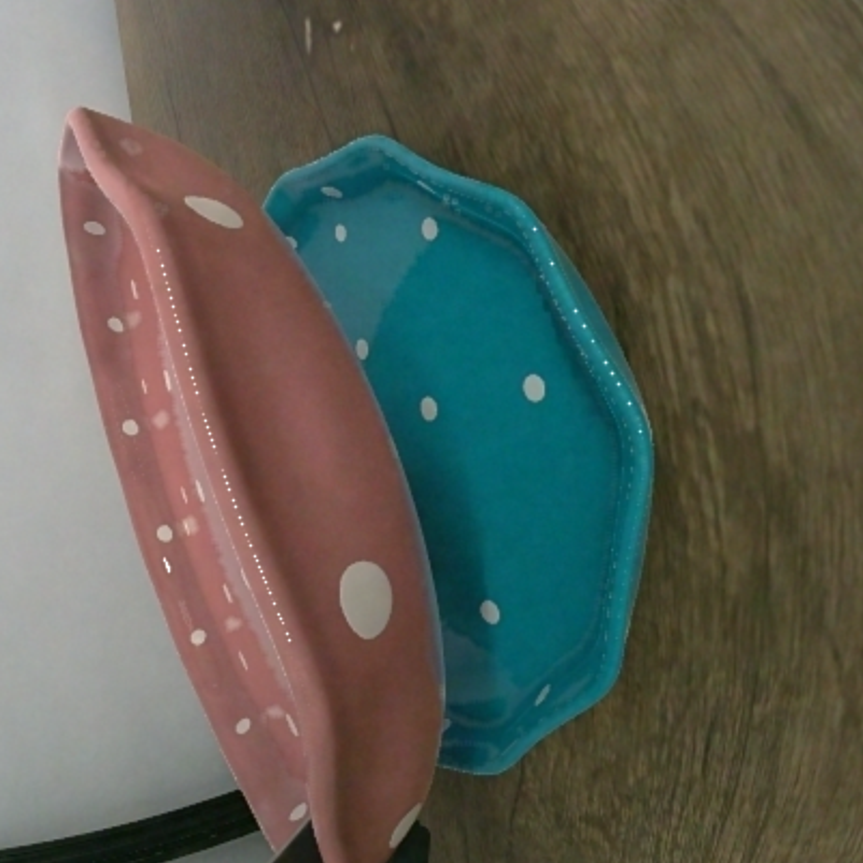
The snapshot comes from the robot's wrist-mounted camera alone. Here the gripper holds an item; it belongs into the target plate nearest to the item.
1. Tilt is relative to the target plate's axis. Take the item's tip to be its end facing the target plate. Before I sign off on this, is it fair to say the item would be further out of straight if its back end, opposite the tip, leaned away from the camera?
Yes
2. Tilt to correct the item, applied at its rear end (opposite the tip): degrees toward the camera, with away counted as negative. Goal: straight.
9°
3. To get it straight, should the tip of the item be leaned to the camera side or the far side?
Lean it 9° to the far side.
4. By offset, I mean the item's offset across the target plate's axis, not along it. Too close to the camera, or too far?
Too close.
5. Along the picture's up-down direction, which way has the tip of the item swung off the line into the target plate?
Upward
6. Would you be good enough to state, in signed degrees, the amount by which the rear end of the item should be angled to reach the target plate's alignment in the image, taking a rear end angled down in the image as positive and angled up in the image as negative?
-6°
